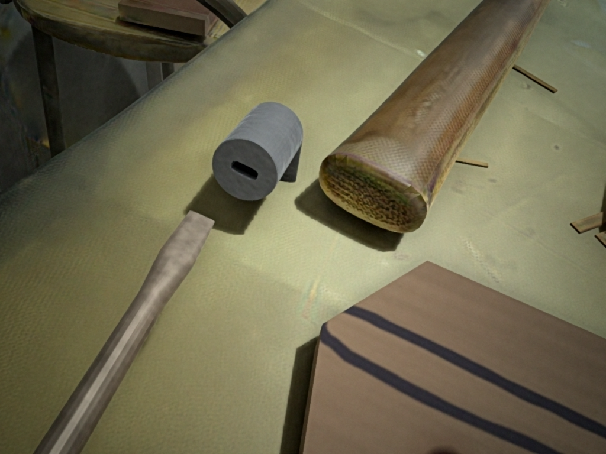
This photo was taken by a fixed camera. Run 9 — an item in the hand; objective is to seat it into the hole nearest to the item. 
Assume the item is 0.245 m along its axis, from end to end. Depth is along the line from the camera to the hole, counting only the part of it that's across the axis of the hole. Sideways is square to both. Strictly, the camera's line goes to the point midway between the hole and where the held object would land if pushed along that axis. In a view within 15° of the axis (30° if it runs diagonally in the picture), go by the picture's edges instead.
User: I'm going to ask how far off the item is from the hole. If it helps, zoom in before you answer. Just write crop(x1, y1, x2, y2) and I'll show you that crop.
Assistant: crop(80, 100, 270, 290)
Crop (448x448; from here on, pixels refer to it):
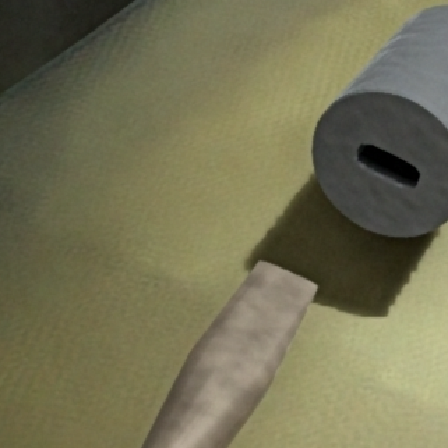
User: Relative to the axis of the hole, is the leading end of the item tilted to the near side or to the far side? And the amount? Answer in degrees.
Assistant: Far side, 3°
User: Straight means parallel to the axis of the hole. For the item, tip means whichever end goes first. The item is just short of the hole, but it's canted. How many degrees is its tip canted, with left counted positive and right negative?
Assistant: +4°
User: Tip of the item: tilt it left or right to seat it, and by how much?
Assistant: Right by 4°
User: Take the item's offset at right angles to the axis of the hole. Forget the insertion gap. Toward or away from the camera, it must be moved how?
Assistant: Away from the camera
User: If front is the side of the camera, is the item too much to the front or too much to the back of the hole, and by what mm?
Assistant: Too much to the front, 2.2 mm.
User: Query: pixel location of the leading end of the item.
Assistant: (287, 276)
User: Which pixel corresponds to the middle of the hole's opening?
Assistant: (387, 166)
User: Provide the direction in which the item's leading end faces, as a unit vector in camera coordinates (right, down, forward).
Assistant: [0.17, -0.53, 0.83]
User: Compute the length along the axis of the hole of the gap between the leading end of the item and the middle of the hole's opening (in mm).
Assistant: 32.0 mm
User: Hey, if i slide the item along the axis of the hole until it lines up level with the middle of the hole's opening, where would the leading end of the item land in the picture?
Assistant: (386, 147)
